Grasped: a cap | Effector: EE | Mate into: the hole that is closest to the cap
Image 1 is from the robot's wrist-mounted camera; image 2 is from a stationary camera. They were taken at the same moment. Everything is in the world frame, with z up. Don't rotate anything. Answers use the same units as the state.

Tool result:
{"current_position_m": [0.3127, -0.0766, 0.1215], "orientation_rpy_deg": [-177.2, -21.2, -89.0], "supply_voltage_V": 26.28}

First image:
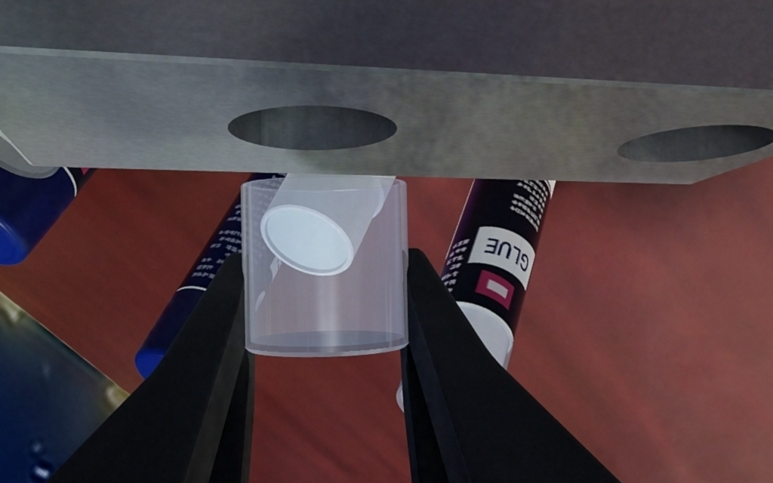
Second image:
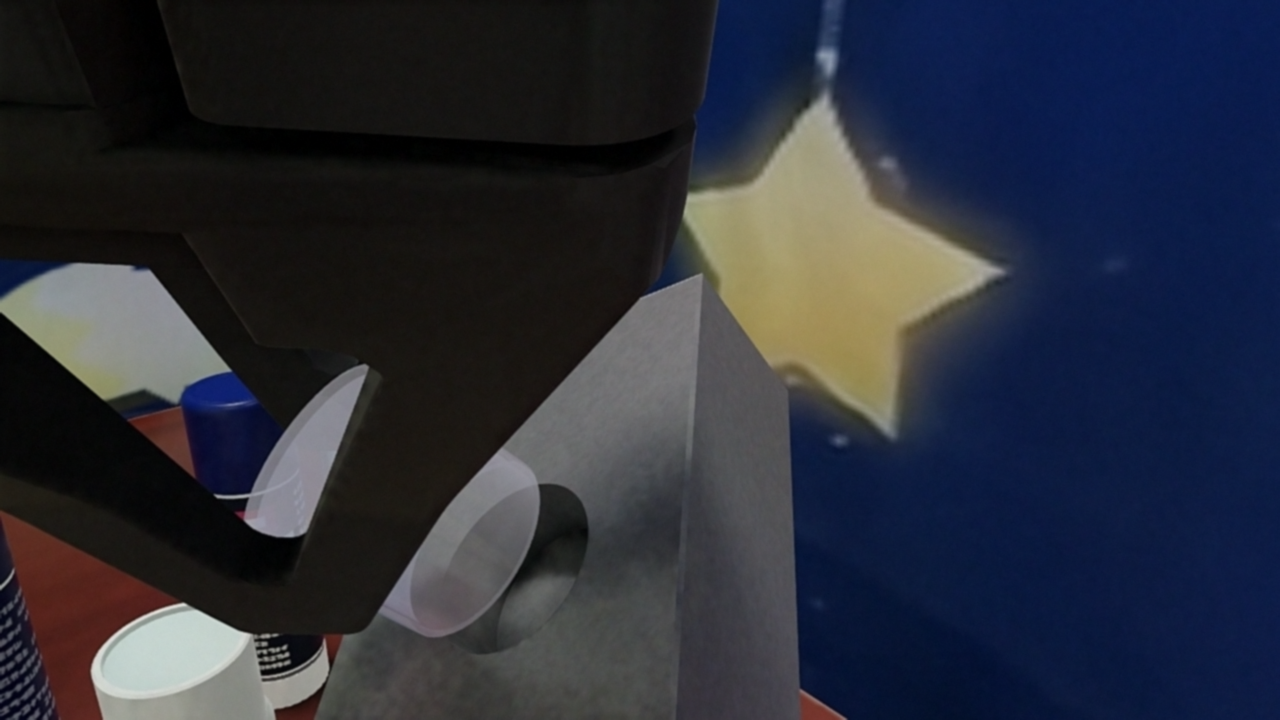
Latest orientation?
[-177.2, -21.2, -89.0]
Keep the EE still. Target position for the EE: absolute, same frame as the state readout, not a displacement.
[0.3127, -0.0766, 0.1215]
